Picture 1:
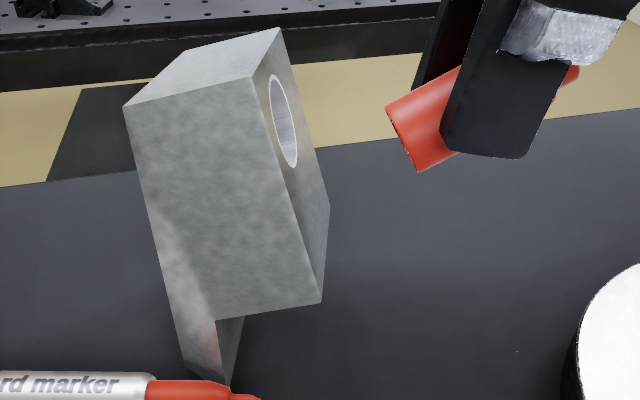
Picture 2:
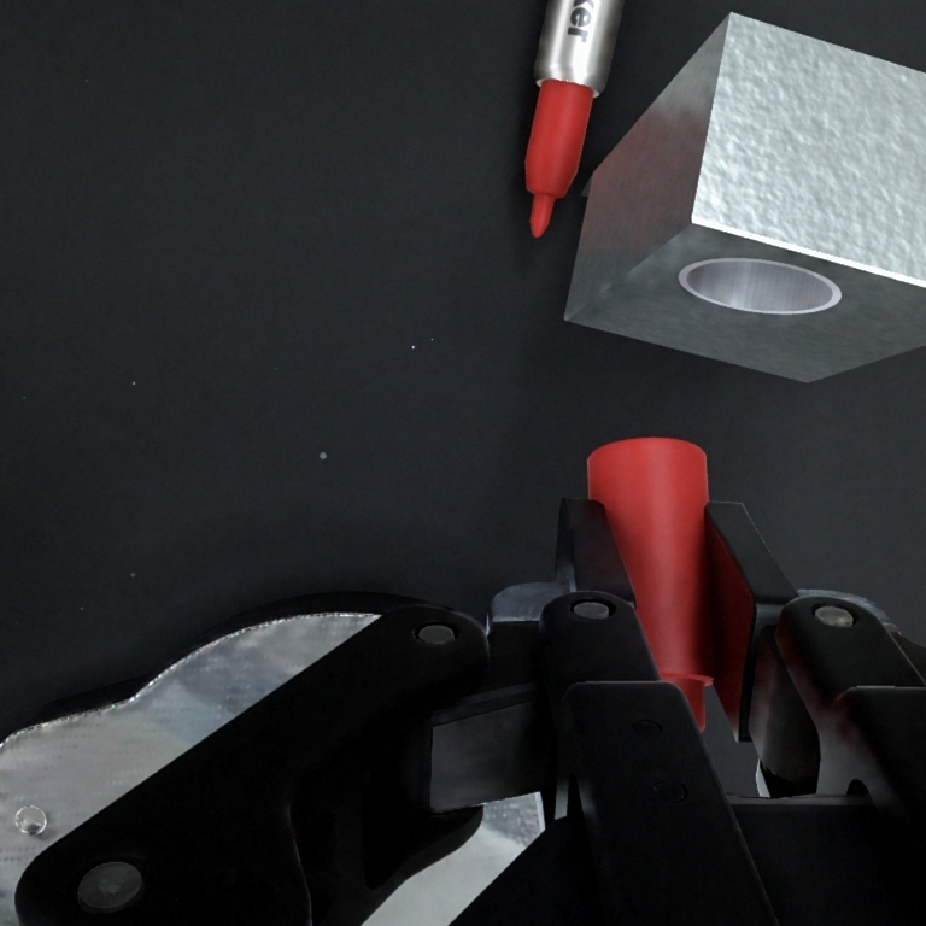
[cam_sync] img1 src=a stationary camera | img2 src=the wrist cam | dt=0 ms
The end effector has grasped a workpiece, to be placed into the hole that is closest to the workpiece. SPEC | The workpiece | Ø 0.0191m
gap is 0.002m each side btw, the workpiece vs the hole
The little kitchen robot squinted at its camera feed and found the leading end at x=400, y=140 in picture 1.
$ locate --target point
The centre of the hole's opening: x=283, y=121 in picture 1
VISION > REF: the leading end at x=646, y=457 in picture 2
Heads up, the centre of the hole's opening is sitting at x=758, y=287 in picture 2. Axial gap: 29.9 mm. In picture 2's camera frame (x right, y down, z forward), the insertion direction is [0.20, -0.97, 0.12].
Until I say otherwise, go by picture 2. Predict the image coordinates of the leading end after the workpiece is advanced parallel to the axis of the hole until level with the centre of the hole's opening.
x=678, y=283

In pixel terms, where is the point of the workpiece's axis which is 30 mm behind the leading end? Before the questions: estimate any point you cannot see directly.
x=654, y=639

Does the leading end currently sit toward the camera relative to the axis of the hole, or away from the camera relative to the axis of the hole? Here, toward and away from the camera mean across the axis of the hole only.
away

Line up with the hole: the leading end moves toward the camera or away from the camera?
toward

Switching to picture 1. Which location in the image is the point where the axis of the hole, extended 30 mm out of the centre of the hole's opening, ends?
x=393, y=97

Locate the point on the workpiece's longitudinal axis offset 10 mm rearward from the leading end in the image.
x=436, y=121

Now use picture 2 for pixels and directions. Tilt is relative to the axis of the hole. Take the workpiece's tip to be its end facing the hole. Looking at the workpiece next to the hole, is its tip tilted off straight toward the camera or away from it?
Its tip is tilted off away from the camera.

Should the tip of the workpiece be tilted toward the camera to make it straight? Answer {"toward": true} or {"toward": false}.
{"toward": true}

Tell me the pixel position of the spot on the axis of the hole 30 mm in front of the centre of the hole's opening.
x=726, y=468

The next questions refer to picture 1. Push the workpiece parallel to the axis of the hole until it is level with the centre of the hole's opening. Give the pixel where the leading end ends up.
x=287, y=163

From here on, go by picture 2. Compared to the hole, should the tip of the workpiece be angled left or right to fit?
Right.

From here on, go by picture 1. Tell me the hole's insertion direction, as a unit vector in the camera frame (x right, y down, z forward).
[-0.97, 0.19, 0.17]

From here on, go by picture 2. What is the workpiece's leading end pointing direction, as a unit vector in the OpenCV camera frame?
[0.02, -0.94, 0.33]

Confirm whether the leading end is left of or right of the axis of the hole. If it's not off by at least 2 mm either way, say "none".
left

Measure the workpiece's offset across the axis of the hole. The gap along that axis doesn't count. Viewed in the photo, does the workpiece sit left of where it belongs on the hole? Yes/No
Yes

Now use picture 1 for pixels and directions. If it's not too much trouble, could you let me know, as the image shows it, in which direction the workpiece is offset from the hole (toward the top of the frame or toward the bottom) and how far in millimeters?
Toward the bottom of the frame, 11 mm

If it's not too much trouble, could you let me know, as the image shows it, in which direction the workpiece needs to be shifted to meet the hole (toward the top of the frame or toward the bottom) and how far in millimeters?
Toward the top of the frame, 11 mm
